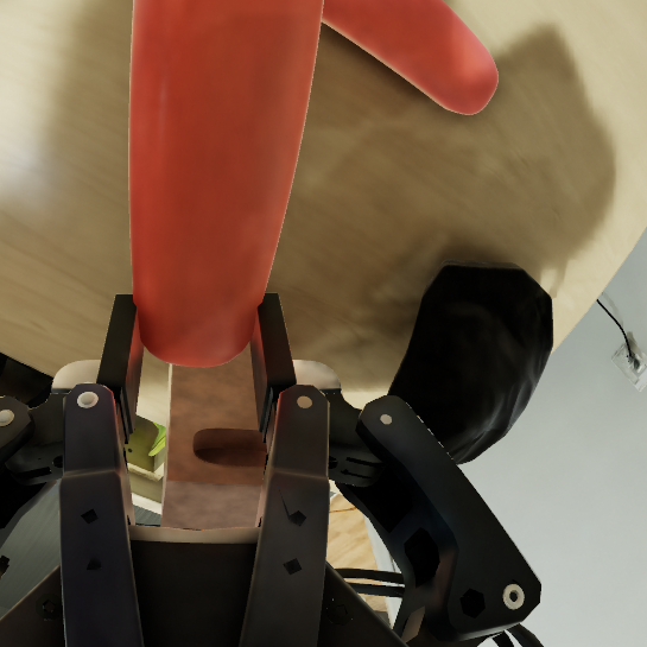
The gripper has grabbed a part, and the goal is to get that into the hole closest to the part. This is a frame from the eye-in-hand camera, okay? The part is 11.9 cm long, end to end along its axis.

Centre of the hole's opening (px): (242, 447)
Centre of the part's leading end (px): (190, 359)
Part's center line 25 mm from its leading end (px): (198, 293)
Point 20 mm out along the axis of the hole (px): (254, 405)
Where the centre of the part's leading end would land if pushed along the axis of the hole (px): (182, 420)
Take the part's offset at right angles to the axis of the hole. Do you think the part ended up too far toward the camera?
No
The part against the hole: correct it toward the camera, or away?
toward the camera
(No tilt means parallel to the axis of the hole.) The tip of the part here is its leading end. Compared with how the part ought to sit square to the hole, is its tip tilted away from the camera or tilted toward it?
Away from the camera
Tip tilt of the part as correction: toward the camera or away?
As correction, the tip should be tilted 4° toward the camera.
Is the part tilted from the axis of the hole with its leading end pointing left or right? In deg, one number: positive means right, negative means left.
0
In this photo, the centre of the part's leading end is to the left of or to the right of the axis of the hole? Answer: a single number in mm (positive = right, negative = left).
-23
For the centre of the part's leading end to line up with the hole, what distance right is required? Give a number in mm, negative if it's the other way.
23
